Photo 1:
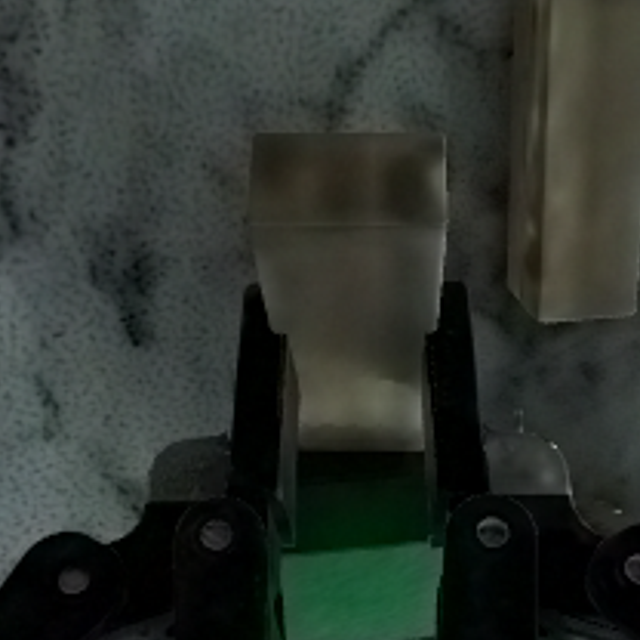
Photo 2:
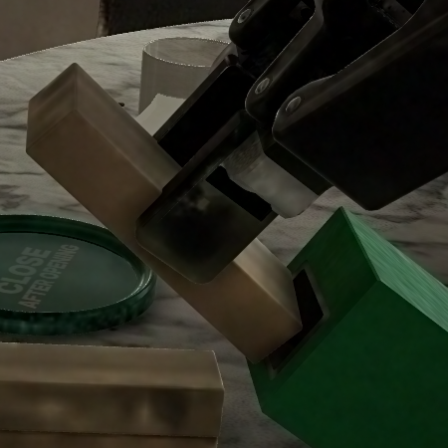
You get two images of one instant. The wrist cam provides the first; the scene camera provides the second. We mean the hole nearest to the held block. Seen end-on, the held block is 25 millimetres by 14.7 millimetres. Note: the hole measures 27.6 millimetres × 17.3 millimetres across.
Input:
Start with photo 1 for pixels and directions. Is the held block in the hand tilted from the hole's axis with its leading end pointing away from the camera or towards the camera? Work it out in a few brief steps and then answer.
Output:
If it were straight, the held block would be seen about 32° from end-on
It's seen about 24° from end-on
Its back end leans 32 - 24 = 8° towards the camera, so its leading end points away from the camera
So: away

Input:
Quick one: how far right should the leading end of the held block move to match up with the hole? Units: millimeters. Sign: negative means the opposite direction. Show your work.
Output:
Leading end at [362, 417], hole at [352, 435]
Gap along the axis ≈ 1.9 mm
Pushed straight in, it lands at [361, 422]
Its miss has a component of 8.5 px right
Scale that way ≈ 5.03 px/mm
Offset = 8.5 / 5.03 = 1.7 mm
So: -1.7

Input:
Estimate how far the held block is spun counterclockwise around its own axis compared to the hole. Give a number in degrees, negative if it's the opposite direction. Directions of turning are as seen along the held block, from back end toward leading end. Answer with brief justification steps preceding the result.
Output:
Across its leading end, its midline runs from [299, 417] to [425, 417]
Matched to the hole, that would run from [299, 425] to [424, 409]
So it's rolled about 8° clockwise
So: -8

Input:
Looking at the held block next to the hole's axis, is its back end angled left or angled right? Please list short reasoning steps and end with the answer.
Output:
Leading end at [362, 417]
50 mm back along its center line: [353, 283]
If it were straight, that would be at [376, 244]
The difference has a component of 19.3 px left
At about 6.58 px/mm, that's 19.3 / 6.58 = 2.9 mm
Its back end leans asin(2.9 / 50) = 3° that way, so its leading end points right
So: left

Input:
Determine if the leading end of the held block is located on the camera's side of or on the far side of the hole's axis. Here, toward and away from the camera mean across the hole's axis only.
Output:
far side

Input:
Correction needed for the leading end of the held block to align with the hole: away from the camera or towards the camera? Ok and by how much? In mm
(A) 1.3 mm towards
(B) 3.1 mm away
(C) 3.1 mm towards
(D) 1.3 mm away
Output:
C
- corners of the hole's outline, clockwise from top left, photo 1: [278, 404], [414, 392], [427, 467], [286, 480]
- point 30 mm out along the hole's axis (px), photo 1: [358, 345]
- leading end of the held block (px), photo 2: [274, 318]
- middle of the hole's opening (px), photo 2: [289, 318]
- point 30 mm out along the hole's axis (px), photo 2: [190, 244]
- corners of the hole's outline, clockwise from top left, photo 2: [303, 267], [323, 315], [273, 371], [256, 320]
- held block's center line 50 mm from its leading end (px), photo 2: [129, 180]
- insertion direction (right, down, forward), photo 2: [0.77, 0.57, 0.30]
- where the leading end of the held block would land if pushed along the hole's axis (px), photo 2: [280, 322]

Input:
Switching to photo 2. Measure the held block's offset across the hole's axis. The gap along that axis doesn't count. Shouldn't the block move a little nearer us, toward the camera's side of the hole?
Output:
Yes

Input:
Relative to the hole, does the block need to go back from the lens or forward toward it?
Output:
Forward toward the lens, 2.8 mm.

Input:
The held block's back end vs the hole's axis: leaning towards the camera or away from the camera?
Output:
towards

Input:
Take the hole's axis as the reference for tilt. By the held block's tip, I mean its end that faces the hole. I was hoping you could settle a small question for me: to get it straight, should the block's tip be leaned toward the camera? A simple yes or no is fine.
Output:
Yes

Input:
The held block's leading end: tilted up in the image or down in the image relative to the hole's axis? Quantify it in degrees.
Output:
down, 6°

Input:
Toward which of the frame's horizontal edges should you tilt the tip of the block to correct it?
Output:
Toward the top edge
